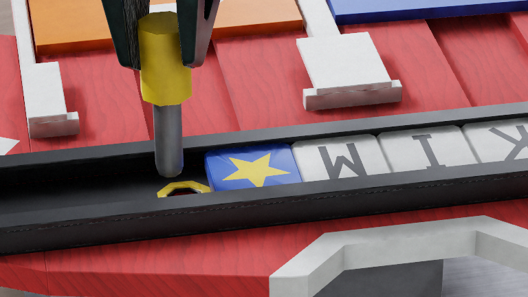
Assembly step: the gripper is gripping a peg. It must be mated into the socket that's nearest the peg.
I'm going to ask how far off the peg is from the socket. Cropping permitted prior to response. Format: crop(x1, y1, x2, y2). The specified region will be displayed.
crop(90, 100, 250, 260)
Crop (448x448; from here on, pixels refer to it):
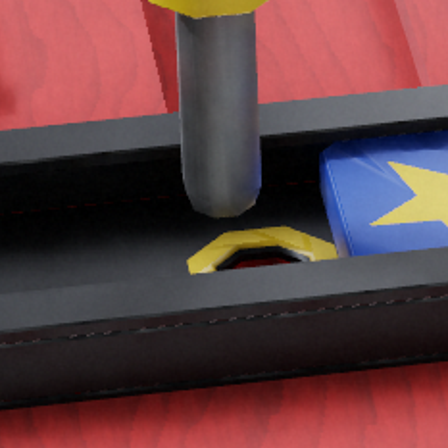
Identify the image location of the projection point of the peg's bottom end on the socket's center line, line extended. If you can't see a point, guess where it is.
[262, 201]
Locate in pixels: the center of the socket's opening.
[265, 269]
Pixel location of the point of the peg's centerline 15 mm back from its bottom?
[218, 94]
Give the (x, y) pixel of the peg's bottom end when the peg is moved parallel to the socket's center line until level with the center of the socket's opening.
[226, 270]
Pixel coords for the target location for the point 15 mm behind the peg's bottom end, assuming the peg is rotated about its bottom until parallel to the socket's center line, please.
[218, 96]
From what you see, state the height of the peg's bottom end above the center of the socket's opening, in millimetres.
9.7
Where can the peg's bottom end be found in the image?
[222, 202]
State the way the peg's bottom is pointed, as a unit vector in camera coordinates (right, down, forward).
[0.01, 0.86, 0.51]
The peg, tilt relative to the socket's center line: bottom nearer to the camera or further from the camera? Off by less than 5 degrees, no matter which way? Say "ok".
ok
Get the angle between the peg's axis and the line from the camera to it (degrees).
58
